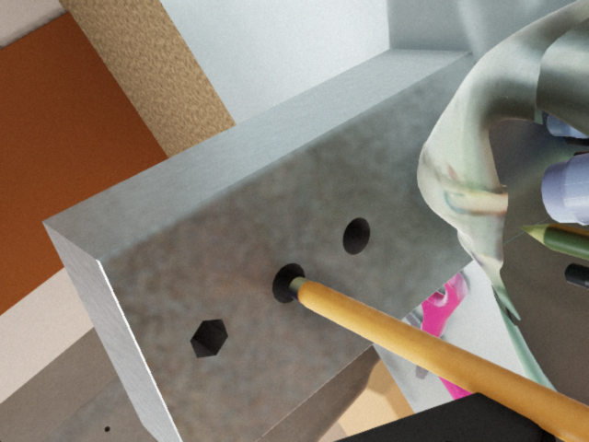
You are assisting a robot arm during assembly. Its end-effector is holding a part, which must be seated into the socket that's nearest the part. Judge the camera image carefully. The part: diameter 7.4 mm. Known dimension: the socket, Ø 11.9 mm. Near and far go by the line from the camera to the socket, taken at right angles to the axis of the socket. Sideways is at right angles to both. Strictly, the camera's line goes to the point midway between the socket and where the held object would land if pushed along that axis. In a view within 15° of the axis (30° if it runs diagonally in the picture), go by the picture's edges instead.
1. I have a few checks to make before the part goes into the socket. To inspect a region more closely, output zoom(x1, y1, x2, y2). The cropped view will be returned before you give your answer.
zoom(260, 240, 390, 370)
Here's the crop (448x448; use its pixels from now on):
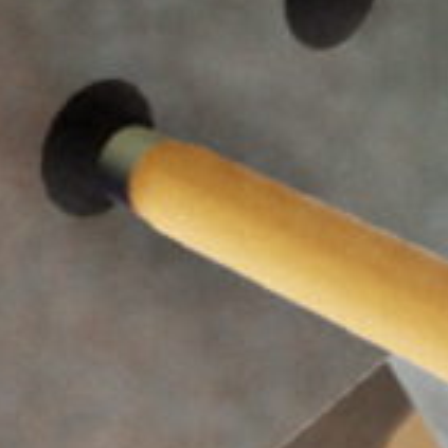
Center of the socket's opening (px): (98, 148)
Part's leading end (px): (120, 159)
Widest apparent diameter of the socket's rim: 145 px
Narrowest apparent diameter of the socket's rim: 103 px
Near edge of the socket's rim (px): (50, 124)
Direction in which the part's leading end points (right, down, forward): [-0.59, -0.21, 0.78]

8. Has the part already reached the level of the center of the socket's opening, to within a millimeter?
Yes
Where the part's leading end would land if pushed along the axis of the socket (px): (115, 157)
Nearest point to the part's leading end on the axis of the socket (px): (103, 150)

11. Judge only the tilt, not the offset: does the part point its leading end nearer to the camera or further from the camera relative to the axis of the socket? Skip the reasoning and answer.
Further

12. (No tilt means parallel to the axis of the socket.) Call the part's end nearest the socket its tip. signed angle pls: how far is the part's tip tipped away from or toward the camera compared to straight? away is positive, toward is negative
+4°

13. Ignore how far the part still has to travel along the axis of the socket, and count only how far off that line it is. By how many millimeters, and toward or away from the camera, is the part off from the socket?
2.3 mm away from the camera.
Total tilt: 4 degrees
